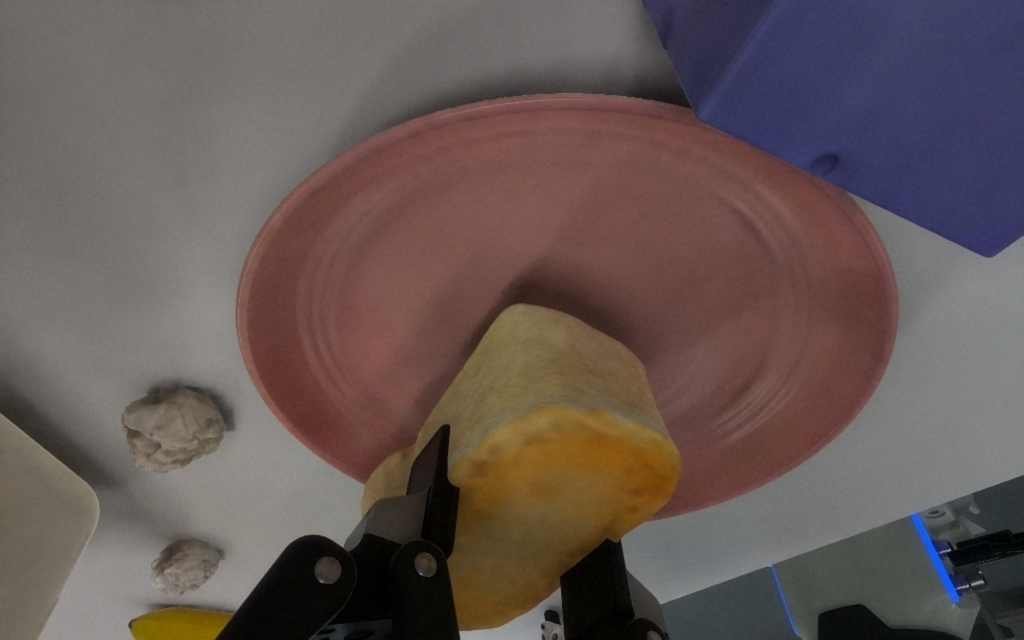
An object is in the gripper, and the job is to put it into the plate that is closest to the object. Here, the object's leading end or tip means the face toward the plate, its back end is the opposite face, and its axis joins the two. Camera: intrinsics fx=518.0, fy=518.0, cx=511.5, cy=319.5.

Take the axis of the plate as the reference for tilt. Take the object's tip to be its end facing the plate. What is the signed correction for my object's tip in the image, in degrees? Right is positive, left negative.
5°
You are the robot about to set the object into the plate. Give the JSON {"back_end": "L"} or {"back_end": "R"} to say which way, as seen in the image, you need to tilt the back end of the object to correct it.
{"back_end": "L"}
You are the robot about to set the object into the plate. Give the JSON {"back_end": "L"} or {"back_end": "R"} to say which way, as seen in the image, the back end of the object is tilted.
{"back_end": "R"}
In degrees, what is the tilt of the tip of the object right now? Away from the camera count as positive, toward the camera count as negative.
+11°
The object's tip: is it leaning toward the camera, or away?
away
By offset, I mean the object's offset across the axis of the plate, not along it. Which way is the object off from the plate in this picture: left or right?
left
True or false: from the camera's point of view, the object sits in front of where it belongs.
False
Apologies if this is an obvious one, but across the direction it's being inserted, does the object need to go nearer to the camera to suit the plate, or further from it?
nearer
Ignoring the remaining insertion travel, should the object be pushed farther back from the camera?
No.
